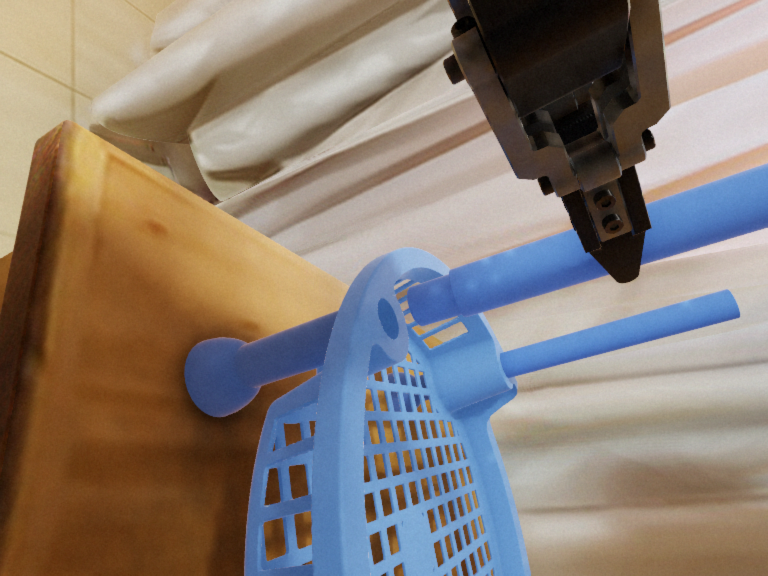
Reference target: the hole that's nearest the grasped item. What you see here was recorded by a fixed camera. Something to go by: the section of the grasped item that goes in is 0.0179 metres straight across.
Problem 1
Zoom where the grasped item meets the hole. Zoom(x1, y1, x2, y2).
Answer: zoom(320, 190, 600, 470)
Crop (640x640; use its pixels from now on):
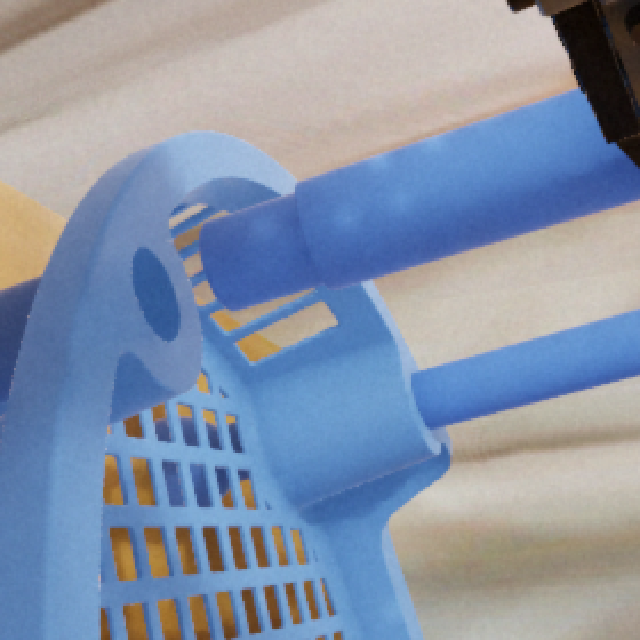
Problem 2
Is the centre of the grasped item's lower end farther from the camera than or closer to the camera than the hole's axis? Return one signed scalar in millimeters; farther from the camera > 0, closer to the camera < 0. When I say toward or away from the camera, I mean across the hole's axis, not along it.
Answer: 3.0
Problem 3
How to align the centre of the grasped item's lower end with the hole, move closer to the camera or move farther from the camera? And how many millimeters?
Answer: 3.0 mm closer
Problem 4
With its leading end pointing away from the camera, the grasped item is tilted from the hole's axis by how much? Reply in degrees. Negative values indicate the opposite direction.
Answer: -3
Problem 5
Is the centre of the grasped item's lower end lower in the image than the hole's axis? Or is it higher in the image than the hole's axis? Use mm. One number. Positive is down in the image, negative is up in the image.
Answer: -1.1
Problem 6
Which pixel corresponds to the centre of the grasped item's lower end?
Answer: [216, 267]
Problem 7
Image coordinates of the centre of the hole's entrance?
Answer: [156, 294]
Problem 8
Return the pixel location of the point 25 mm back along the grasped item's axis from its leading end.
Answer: [341, 228]
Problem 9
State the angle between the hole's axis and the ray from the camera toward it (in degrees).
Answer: 67
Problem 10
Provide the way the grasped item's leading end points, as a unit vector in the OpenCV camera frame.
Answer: [-0.89, 0.30, 0.33]
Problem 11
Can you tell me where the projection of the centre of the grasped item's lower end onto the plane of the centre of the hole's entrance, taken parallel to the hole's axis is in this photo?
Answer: [160, 287]
